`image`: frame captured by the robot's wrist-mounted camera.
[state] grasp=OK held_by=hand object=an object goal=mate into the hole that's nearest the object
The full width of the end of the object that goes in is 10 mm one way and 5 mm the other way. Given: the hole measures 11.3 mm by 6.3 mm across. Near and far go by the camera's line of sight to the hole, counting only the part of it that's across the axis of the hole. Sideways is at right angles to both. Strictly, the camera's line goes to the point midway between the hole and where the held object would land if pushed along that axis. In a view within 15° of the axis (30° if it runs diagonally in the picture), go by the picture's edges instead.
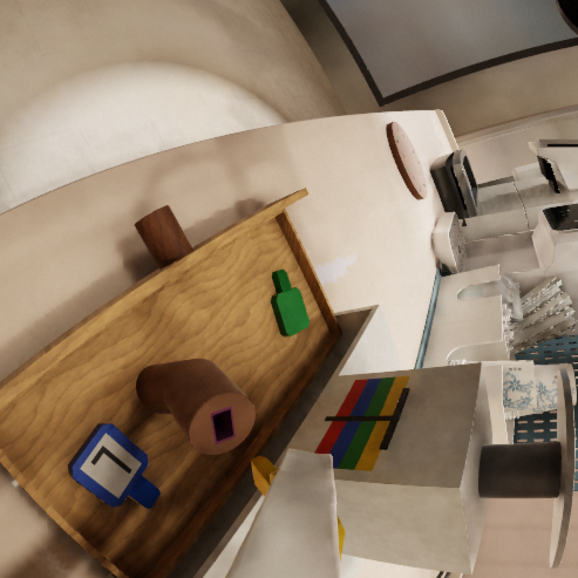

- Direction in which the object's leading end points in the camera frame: [-0.50, -0.39, 0.78]

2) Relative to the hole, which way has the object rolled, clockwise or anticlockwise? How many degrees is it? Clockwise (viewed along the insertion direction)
Anticlockwise, 2°

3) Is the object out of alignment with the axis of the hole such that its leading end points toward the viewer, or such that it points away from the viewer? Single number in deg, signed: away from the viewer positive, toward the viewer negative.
1

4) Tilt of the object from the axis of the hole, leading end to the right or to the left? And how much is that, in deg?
0°
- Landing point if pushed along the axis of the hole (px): (232, 436)

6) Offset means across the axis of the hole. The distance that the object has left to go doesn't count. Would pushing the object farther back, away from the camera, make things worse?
Yes

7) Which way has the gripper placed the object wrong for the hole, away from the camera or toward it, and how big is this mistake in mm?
Away from the camera, 7 mm.
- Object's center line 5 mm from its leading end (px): (264, 475)
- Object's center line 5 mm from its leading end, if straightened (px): (264, 476)
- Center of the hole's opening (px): (223, 425)
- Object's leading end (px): (256, 465)
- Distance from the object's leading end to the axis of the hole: 7 mm
